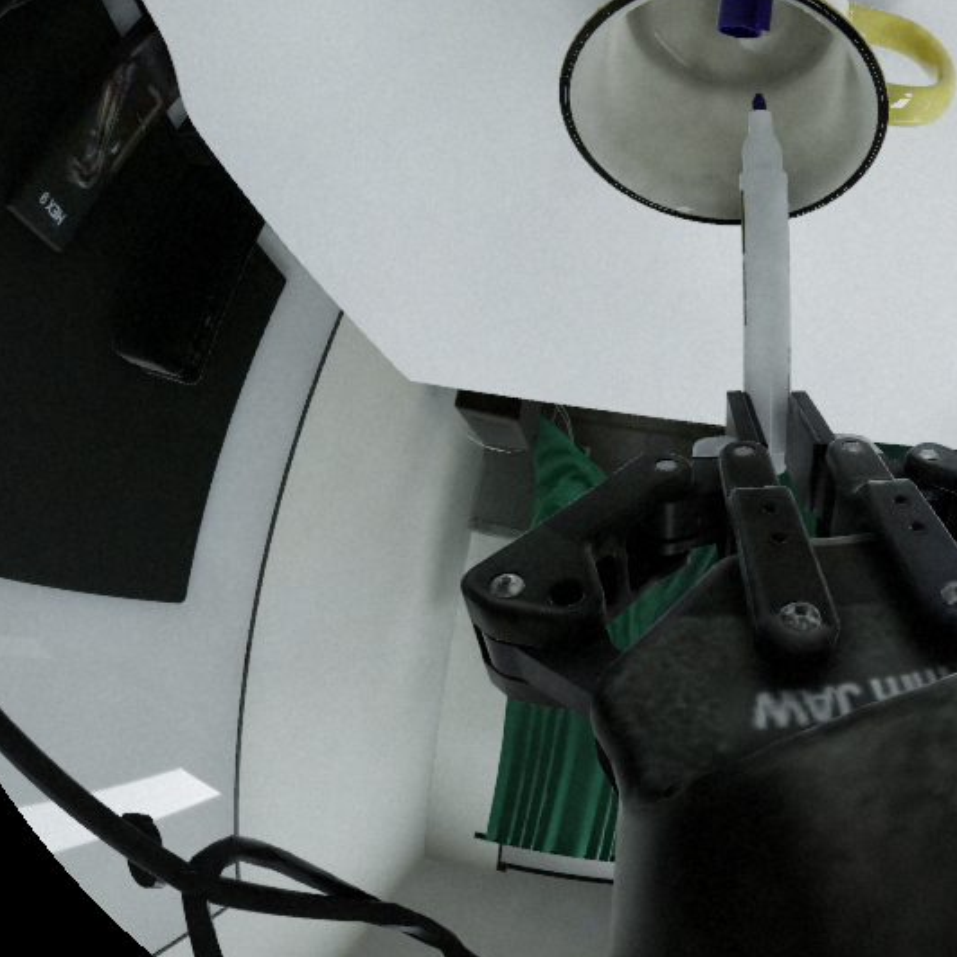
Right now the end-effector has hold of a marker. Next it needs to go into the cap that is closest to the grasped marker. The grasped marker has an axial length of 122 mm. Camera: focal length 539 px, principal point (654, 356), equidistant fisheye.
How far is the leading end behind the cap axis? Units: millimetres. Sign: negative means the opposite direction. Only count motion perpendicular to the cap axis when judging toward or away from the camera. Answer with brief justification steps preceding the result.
Leading end at (758, 93), cap at (738, 32)
Gap along the axis ≈ 21.9 mm
Pushed straight in, it lands at (766, 32)
Its miss has a component of 4.5 px toward the viewer
Scale that way ≈ 0.84 px/mm
Offset = 4.5 / 0.84 = 5.4 mm
Answer: -5.4

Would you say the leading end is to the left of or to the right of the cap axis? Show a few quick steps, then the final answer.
Leading end at (758, 93), cap at (738, 32)
Gap along the axis ≈ 21.9 mm
Pushed straight in, it lands at (766, 32)
Its miss has a component of 27.3 px to the right
Scale that way ≈ 3.01 px/mm
Offset = 27.3 / 3.01 = 9.1 mm
Answer: right

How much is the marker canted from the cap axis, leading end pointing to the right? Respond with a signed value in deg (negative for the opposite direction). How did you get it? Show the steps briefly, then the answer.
Leading end at (758, 93)
50 mm back along its center line: (765, 241)
If it were straight, that would be at (736, 240)
The difference has a component of 26.9 px to the right
At about 3.11 px/mm, that's 26.9 / 3.11 = 8.6 mm
Its back end leans asin(8.6 / 50) = 10° that way, so its leading end points to the left
Answer: -10

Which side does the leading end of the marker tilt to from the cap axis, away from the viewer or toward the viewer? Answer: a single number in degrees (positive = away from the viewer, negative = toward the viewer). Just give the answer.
14

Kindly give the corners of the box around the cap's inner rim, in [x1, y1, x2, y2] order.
[719, 26, 758, 38]

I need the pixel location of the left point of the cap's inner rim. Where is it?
(719, 29)

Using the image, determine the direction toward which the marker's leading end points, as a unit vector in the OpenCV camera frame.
[-0.01, -1.00, -0.06]

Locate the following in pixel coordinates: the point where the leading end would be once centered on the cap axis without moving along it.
(730, 91)
